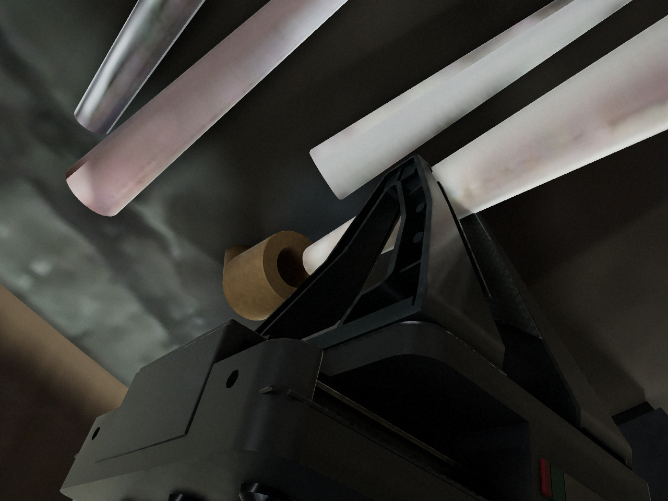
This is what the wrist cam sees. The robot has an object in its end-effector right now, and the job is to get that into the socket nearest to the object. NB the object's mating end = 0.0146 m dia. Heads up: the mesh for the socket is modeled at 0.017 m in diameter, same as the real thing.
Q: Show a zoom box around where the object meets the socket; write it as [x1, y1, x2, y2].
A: [240, 230, 340, 330]
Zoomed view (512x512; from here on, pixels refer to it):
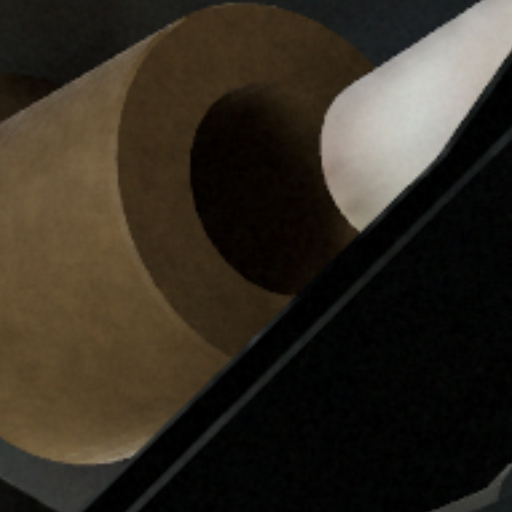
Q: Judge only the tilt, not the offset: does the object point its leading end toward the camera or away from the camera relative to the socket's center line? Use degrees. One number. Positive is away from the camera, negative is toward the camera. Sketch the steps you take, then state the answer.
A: If it were straight, the object would be seen about 41° from end-on
It's seen about 44° from end-on
Its rear end leans 44 - 41 = 3° away from the camera, so its leading end points toward the camera
Answer: -3
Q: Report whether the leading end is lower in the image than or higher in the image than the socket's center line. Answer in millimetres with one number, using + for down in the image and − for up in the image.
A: 2.0
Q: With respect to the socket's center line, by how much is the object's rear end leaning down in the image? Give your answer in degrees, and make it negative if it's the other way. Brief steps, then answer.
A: Leading end at (388, 170)
10 mm back along its center line: (477, 122)
If it were straight, that would be at (475, 130)
The difference has a component of 6.4 px up in the image
At about 14.58 px/mm, that's 6.4 / 14.58 = 0.4 mm
Its rear end leans asin(0.4 / 10) = 2° that way, so its leading end points down in the image
Answer: -2
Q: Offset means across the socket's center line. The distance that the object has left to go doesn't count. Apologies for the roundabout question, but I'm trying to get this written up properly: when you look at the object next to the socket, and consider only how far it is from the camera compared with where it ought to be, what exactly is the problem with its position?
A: It's too close to the camera
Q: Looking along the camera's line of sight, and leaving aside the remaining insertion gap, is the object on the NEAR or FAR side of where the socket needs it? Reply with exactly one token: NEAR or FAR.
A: NEAR
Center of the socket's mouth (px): (284, 188)
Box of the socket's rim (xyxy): [189, 81, 373, 297]
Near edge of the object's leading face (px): (325, 199)
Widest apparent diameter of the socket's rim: 224 px
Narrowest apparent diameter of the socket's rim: 175 px
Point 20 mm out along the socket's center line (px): (445, 112)
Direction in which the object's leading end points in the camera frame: [-0.64, 0.35, 0.69]
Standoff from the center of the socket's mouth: 15.0 mm
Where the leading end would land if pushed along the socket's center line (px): (269, 224)
